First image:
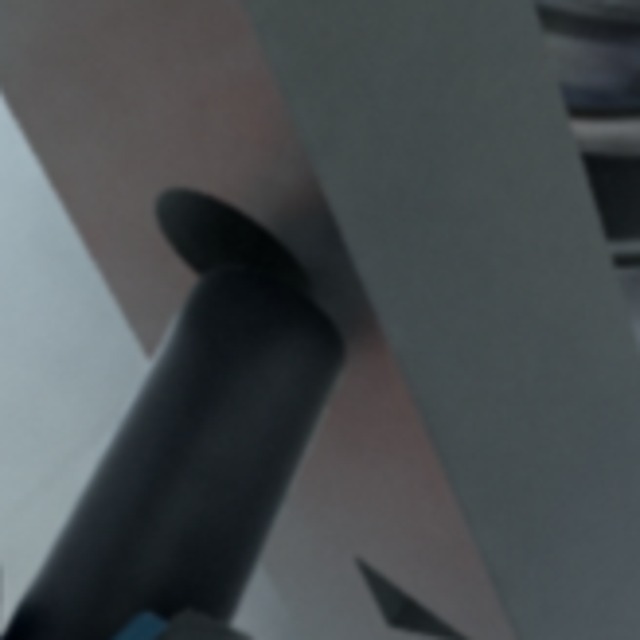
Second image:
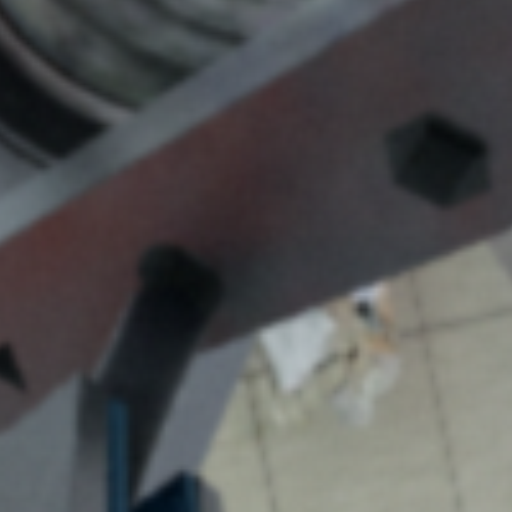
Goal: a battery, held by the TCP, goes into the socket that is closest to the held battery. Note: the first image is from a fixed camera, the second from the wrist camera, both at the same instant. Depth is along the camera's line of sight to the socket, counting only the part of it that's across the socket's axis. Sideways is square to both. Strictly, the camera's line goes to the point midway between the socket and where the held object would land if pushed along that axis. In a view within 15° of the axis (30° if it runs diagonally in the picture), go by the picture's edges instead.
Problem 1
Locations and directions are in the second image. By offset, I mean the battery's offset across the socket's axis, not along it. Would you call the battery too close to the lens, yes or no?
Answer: No

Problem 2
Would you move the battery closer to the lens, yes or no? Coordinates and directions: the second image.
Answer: Yes

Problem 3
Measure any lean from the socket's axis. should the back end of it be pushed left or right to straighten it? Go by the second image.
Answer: left
